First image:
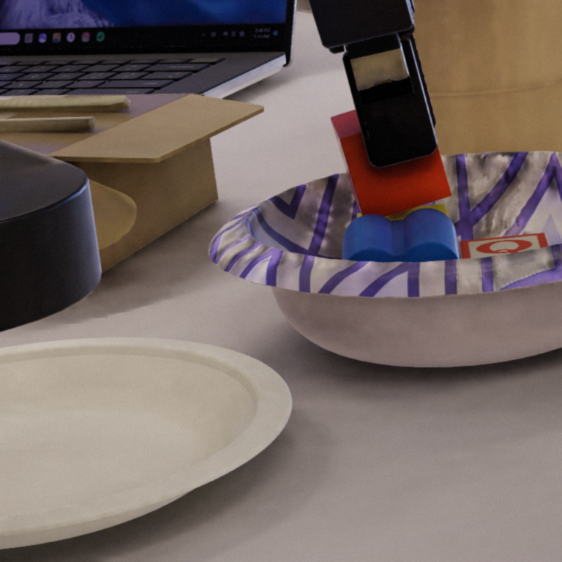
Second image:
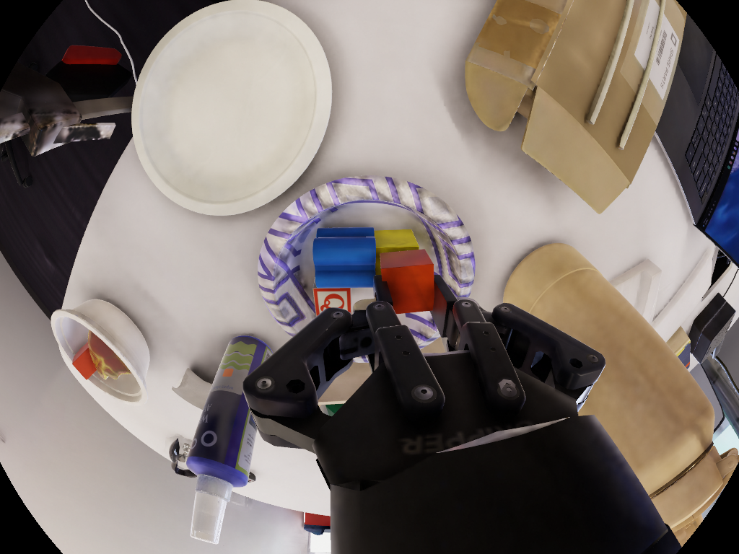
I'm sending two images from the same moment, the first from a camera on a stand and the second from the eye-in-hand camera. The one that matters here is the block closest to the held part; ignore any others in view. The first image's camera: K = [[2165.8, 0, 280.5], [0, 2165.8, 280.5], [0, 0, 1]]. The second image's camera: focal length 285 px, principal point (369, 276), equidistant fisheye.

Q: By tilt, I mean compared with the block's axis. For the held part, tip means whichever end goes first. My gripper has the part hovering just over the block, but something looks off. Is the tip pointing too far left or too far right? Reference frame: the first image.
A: Too far right.

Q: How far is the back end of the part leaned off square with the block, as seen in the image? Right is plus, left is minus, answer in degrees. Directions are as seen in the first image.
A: -10.0°

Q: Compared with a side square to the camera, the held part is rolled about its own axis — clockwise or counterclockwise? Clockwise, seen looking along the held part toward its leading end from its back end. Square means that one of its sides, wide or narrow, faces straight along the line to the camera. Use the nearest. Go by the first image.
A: counterclockwise

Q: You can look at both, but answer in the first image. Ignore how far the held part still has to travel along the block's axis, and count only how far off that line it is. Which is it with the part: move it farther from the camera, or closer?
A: Move it closer to the camera, 4 mm.

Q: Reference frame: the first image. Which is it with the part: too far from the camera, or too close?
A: Too far from the camera, 4 mm.

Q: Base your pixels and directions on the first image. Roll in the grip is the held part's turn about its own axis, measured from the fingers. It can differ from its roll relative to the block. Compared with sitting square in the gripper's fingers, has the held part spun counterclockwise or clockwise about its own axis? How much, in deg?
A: counterclockwise, 6.9°

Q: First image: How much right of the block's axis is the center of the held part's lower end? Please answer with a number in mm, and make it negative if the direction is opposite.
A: 1

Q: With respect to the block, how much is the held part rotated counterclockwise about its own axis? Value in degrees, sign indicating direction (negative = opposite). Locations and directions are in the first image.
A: 4.4
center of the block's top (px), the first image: (403, 218)
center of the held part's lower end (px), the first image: (402, 197)
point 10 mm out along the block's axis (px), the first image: (399, 188)
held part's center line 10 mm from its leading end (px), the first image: (394, 168)
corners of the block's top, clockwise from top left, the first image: (356, 212), (445, 202), (451, 225), (359, 235)
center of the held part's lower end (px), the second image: (404, 271)
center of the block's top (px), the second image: (396, 266)
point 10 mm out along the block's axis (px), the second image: (398, 274)
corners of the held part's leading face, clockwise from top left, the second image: (379, 252), (425, 248), (426, 289), (383, 294)
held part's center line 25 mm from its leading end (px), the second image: (408, 287)
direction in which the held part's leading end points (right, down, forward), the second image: [0.02, -0.38, 0.93]
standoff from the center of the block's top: 6 mm
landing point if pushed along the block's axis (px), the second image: (402, 267)
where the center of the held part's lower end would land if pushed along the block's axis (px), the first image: (404, 215)
